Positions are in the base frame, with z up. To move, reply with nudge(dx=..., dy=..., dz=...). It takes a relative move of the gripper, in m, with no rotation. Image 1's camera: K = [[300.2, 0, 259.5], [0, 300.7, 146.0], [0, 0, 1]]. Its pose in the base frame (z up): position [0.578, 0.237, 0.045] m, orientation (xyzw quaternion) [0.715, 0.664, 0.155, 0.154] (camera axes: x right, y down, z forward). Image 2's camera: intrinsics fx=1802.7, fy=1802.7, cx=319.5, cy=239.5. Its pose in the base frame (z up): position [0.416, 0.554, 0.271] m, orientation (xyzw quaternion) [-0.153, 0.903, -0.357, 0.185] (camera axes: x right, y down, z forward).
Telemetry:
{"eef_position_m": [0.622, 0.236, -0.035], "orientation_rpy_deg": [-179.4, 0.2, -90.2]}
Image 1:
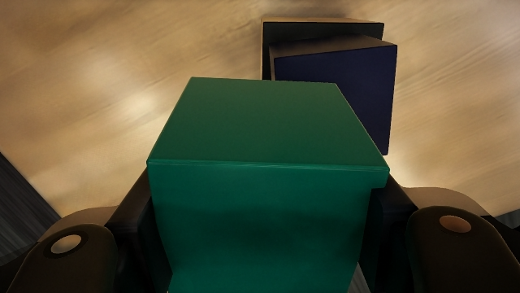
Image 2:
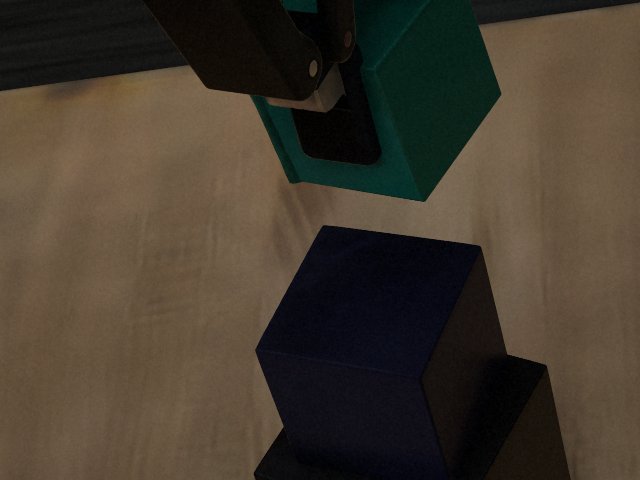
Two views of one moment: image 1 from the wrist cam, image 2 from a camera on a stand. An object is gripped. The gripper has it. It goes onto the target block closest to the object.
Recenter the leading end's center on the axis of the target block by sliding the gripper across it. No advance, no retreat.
nudge(dx=0.000, dy=0.033, dz=0.000)
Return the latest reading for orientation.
[-179.4, 0.2, -90.2]
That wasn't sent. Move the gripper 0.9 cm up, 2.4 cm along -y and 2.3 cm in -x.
nudge(dx=-0.023, dy=-0.024, dz=0.009)
